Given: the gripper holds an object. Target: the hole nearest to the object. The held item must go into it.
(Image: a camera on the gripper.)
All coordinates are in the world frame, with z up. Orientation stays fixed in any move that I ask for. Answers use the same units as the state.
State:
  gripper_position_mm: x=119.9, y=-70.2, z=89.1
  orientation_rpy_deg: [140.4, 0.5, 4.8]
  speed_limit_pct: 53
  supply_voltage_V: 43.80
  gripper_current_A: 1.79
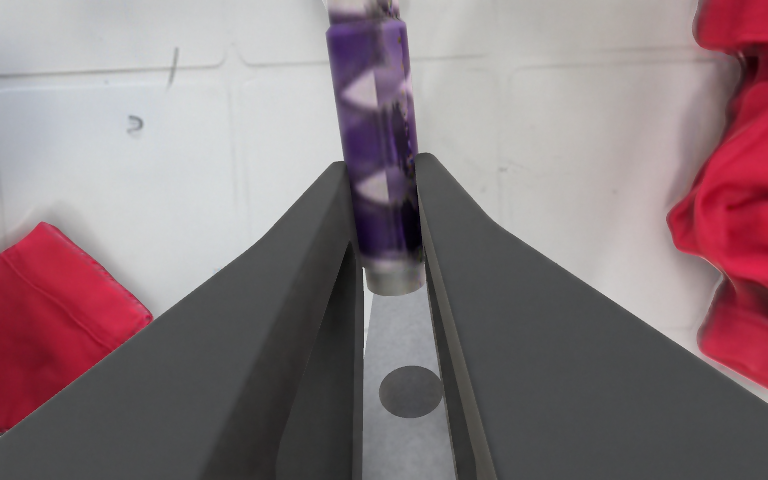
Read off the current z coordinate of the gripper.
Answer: 89.1
